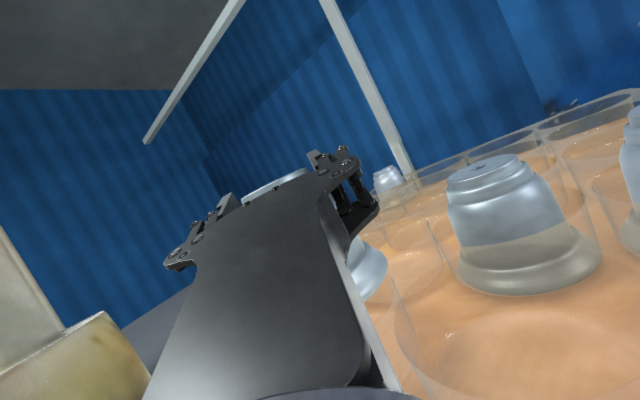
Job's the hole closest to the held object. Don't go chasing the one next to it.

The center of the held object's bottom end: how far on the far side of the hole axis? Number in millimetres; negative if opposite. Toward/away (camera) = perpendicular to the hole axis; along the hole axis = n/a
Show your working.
Leading end at (327, 287), hole at (330, 306)
Gap along the axis ≈ 16.7 mm
Pushed straight in, it lands at (337, 307)
Its miss has a component of 4.9 px nearer to the camera
Scale that way ≈ 0.65 px/mm
Offset = 4.9 / 0.65 = 7.5 mm
Answer: -7.5
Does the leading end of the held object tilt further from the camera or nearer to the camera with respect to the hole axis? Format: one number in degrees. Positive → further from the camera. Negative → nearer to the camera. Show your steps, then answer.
If it were straight, the held object would be seen about 68° from end-on
It's seen about 67° from end-on
Its tail end leans 68 - 67 = 1° nearer to the camera, so its leading end points further from the camera
Answer: 1
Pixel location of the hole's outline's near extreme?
(349, 345)
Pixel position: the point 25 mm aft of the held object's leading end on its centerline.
(311, 256)
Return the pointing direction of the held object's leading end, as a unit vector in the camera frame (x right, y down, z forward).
[0.45, 0.89, 0.09]
